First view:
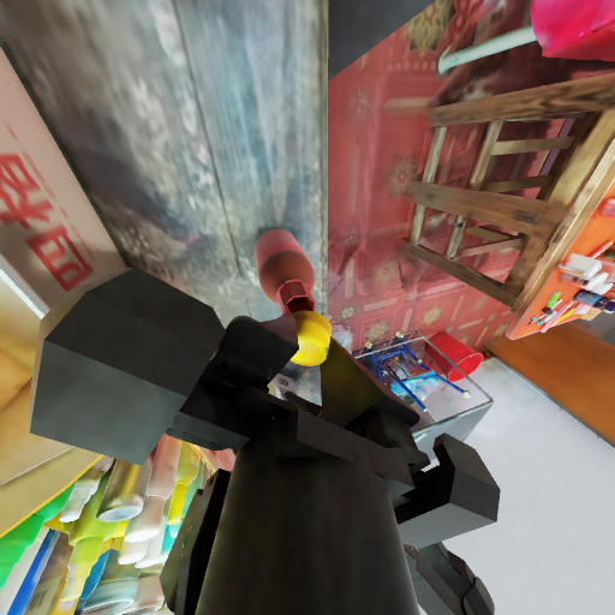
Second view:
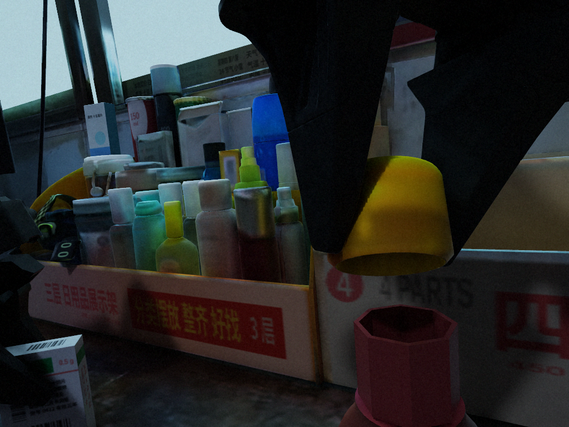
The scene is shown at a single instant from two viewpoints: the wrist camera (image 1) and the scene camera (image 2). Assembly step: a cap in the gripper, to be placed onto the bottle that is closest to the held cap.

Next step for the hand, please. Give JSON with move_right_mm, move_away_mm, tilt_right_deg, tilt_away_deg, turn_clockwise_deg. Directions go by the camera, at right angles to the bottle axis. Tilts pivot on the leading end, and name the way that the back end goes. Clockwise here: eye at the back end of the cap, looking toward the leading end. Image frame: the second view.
{"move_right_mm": 3.4, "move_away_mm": 2.9, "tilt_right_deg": 2, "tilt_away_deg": -28, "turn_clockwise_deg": 0}
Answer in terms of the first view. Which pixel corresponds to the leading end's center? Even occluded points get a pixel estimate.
[309, 324]
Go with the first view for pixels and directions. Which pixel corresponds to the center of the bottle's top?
[299, 309]
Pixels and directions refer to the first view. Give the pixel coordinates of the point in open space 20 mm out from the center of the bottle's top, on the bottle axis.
[305, 324]
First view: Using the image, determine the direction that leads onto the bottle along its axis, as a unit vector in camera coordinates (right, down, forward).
[-0.25, -0.56, 0.79]
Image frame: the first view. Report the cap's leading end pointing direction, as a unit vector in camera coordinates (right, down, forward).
[0.20, -0.70, 0.69]
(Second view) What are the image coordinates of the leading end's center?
[388, 265]
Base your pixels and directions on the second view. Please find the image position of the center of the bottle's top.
[404, 322]
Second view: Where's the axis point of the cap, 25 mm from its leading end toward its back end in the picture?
[381, 184]
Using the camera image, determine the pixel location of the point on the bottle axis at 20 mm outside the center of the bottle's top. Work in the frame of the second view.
[400, 255]
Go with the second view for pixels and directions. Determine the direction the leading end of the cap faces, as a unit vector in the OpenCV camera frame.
[-0.01, 0.94, -0.35]
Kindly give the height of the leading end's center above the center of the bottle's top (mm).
18 mm
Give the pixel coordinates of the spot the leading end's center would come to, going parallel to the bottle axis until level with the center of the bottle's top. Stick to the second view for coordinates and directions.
[392, 326]
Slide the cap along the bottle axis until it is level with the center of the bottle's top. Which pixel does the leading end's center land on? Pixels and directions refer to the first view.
[304, 311]
